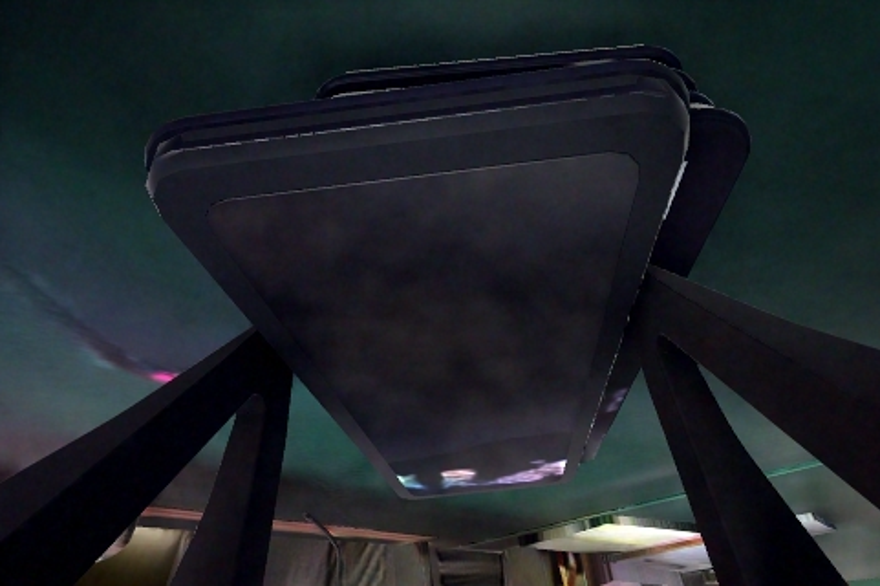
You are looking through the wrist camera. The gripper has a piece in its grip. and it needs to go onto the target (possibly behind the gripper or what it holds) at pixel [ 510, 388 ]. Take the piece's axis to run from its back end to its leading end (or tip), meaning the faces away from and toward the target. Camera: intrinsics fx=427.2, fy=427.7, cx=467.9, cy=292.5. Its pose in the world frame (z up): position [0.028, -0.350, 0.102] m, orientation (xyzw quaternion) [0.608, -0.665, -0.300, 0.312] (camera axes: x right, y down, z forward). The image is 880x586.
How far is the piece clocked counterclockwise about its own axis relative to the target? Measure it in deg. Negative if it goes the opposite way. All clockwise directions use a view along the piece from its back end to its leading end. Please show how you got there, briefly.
Across its leading end, its midline runs from [333, 400] to [603, 370]
Matched to the target, that would run from [331, 398] to [602, 372]
So it's rolled about 2° counterclockwise
Final answer: 2

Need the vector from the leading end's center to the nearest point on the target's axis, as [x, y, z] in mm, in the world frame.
[-9.6, -12.7, 0.0]

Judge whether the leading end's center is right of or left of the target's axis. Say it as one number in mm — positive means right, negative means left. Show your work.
Leading end at [467, 385], target at [510, 388]
Gap along the axis ≈ 2.7 mm
Pushed straight on, it lands at [466, 376]
Its miss has a component of 42.7 px left
Scale that way ≈ 3.41 px/mm
Offset = 42.7 / 3.41 = 12.5 mm
Final answer: -12.5

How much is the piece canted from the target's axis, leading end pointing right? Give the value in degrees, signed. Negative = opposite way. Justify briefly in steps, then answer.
Leading end at [467, 385]
10 mm back along its center line: [469, 419]
If it were straight, that would be at [469, 419]
The difference has a component of 0.9 px right
At about 3.75 px/mm, that's 0.9 / 3.75 = 0.2 mm
Its back end leans asin(0.2 / 10) = 1° that way, so its leading end points left
Final answer: -1

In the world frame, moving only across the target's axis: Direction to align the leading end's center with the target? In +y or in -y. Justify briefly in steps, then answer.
Move right ≈ 12.5 mm, along [0.01, -1.00, 0.00]
Move away from the camera ≈ 9.8 mm, along [-1.00, -0.01, 0.00]
y: 12.5 × -1.0 + 9.8 × -0.01 = -12.6 mm
Final answer: -y

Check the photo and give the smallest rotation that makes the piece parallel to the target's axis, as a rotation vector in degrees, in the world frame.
[-1, 0, 0]

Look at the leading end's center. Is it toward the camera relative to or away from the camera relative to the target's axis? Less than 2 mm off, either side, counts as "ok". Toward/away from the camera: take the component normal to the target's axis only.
toward

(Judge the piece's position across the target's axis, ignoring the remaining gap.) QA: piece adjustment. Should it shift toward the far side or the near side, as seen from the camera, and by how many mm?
Far side, 9.8 mm

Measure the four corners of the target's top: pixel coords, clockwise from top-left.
[259, 152], [782, 106], [593, 465], [424, 477]

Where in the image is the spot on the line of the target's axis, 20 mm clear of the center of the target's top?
[518, 455]

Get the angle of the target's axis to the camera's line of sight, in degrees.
64

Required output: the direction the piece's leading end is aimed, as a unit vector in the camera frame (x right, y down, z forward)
[-0.07, -0.77, 0.63]

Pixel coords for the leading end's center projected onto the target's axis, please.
[511, 396]
